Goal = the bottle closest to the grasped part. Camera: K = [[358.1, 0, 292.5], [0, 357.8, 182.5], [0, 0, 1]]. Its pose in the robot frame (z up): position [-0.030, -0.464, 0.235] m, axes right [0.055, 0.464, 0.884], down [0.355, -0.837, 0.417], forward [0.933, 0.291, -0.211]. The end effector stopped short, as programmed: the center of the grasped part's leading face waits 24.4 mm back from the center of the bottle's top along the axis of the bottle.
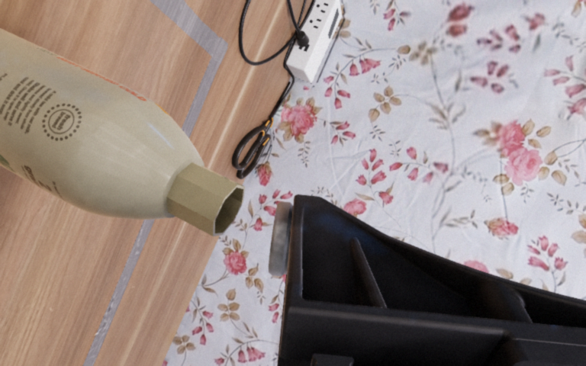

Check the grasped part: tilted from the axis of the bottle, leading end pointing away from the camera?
no
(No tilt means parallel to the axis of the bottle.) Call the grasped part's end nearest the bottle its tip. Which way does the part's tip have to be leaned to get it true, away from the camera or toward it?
Away
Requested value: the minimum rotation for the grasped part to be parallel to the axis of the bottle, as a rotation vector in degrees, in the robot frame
[21, -5, 0]
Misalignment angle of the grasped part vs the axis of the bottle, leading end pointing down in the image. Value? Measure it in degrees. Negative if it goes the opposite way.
19.7
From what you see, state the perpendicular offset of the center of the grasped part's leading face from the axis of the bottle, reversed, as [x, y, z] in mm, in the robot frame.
[-0.3, 1.6, 0.0]
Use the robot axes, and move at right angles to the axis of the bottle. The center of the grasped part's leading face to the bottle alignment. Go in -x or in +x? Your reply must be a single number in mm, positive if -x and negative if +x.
0.3
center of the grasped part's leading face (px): (273, 237)
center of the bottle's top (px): (229, 210)
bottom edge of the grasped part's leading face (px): (268, 274)
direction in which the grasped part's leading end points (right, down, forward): [-0.99, -0.12, 0.02]
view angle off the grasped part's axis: 87.1°
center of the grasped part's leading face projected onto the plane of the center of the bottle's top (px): (227, 213)
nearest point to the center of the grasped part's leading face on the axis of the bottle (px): (275, 234)
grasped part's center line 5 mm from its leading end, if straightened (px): (283, 242)
